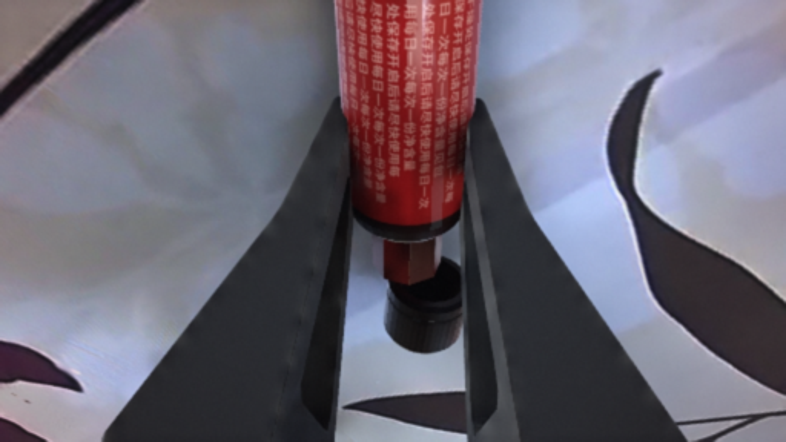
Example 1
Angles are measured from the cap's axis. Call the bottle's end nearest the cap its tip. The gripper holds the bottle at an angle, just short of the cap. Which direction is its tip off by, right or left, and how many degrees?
Right, 7 degrees
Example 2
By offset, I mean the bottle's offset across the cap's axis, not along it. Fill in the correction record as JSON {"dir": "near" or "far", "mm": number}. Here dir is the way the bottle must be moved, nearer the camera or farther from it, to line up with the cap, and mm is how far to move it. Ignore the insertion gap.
{"dir": "far", "mm": 3}
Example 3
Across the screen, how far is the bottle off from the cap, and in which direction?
6 mm to the left
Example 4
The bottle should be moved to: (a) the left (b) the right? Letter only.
b
